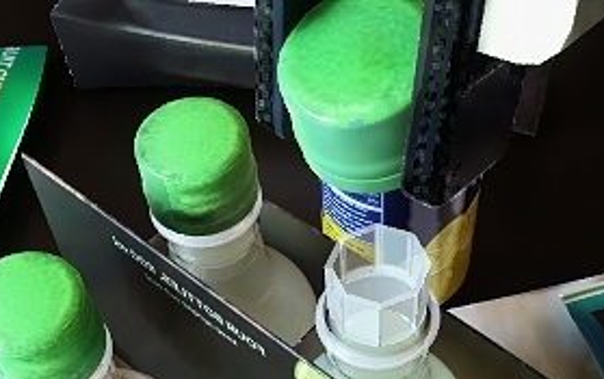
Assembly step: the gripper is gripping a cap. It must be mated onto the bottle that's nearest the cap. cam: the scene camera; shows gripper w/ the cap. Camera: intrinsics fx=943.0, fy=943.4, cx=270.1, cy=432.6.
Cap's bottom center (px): [378, 124]
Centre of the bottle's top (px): [377, 264]
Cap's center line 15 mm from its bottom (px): [361, 62]
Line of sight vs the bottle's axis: 37.1°
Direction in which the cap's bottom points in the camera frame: [0.28, 0.31, 0.91]
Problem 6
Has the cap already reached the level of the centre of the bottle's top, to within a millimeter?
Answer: No
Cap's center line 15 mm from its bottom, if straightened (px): [379, 49]
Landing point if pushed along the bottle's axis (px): [377, 263]
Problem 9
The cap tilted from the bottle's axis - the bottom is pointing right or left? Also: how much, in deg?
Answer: Right, 10.1°
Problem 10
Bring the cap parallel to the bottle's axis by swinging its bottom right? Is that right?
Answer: No
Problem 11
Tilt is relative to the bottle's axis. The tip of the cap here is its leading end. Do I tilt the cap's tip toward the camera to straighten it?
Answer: Yes.
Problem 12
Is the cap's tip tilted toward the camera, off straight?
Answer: No.
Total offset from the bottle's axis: 0 mm
